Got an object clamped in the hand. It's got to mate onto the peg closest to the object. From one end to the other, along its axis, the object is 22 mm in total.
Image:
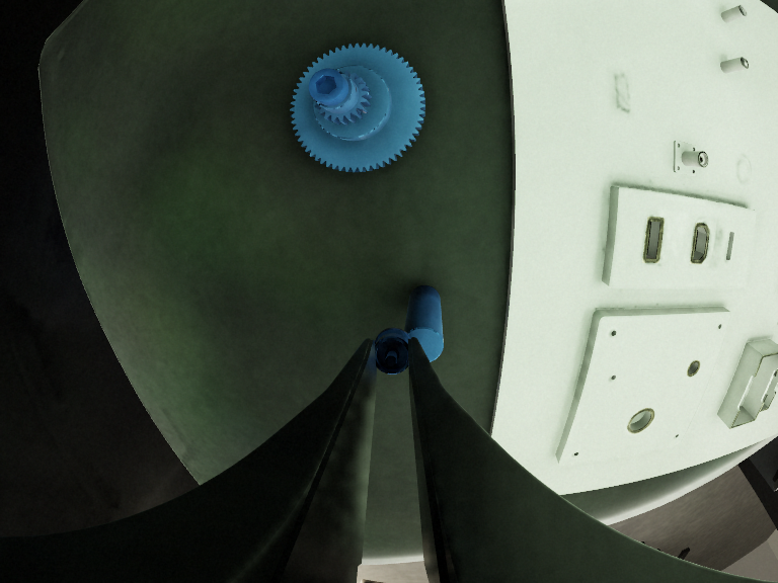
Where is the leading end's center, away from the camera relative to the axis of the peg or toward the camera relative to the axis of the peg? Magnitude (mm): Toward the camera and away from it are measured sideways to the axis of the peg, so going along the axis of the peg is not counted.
Toward, 0.4 mm

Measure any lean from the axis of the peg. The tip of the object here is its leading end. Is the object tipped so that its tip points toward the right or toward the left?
Its tip points toward the left.

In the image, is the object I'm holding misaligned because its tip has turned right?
No

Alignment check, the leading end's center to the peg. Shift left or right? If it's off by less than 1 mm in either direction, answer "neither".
Right

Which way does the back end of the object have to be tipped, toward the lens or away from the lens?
Away from the lens

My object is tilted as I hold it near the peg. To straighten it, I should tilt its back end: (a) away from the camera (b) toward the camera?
a
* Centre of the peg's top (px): [422, 346]
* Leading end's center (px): [393, 345]
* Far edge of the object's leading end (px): [391, 364]
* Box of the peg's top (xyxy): [401, 327, 443, 363]
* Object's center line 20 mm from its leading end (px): [391, 359]
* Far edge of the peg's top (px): [420, 363]
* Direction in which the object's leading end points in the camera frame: [0.05, -0.07, 1.00]
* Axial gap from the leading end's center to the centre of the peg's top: 3.2 mm
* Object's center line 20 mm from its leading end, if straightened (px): [387, 375]
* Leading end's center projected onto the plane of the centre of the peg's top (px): [394, 341]
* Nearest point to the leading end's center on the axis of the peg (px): [422, 350]
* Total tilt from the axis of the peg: 16°
